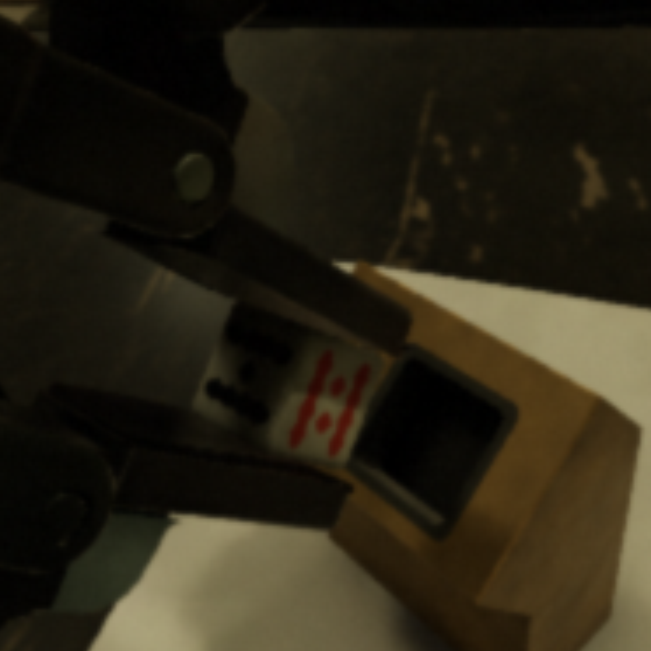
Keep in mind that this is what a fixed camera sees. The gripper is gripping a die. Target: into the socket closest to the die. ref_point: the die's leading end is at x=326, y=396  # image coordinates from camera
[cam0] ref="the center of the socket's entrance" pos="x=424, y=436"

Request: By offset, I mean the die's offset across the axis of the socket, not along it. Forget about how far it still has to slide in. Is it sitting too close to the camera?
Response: No

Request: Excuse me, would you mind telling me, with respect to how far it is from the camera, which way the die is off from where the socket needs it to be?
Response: Too far from the camera

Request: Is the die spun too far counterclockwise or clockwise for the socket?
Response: Counterclockwise

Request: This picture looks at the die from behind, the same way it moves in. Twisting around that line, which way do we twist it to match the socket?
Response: Clockwise.

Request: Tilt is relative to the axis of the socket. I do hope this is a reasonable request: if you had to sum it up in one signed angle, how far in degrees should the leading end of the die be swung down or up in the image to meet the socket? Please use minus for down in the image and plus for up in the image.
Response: -4°

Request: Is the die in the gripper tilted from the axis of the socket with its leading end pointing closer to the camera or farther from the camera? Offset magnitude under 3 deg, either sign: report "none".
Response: closer

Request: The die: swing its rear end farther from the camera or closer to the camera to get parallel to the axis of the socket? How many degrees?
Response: closer, 5 deg

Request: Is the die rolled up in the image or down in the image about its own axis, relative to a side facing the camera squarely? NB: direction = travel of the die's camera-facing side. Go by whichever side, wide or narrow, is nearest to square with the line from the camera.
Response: down
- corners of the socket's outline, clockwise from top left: x=410, y=353, x=507, y=414, x=438, y=528, x=348, y=456
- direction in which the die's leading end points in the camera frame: [0.67, 0.34, 0.66]
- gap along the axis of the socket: 25.9 mm
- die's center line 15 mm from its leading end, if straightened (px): x=262, y=366
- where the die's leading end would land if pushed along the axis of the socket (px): x=414, y=436
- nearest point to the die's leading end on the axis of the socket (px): x=336, y=395
